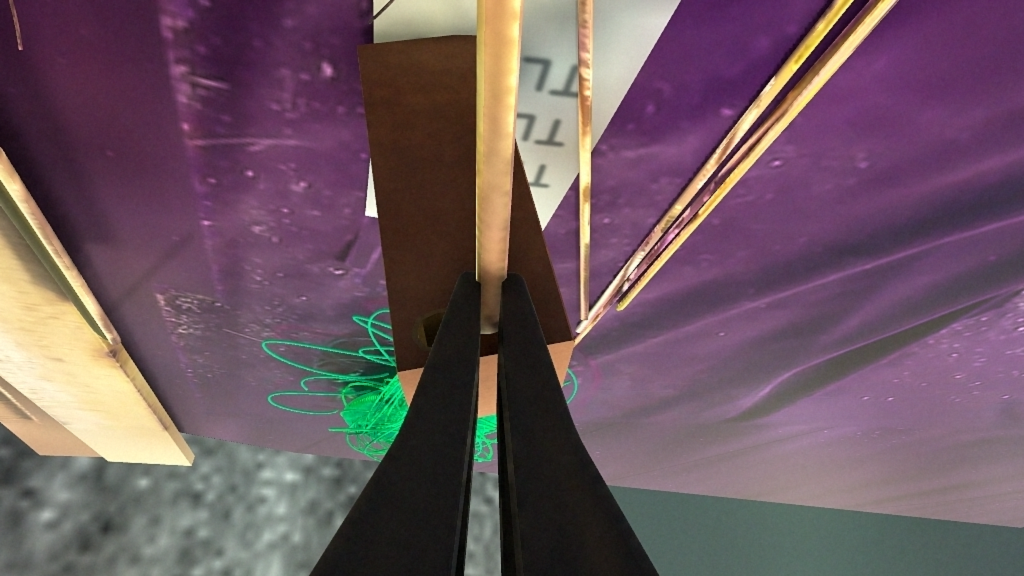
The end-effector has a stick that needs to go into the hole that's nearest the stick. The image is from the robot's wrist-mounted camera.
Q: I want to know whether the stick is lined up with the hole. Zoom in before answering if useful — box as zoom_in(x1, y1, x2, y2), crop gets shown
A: zoom_in(330, 180, 580, 430)
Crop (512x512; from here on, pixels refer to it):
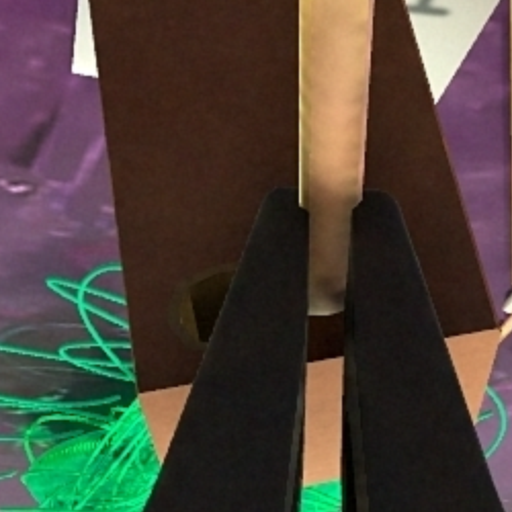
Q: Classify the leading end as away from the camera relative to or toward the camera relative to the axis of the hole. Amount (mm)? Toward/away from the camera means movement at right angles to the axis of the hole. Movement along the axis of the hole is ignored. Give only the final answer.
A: Toward, 2.1 mm
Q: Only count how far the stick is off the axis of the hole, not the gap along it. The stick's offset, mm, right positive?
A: 8.4 mm
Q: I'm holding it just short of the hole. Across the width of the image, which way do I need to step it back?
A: To the left.
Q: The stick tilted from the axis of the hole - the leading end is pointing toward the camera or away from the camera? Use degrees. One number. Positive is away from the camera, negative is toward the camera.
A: 0.7
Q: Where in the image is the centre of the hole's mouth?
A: (233, 306)
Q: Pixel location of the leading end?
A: (327, 301)
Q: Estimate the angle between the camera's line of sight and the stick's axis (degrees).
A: 26.2°
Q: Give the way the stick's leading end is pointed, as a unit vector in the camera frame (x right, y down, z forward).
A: [-0.05, 0.50, 0.87]
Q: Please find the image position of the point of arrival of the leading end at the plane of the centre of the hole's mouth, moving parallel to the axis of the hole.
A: (327, 319)
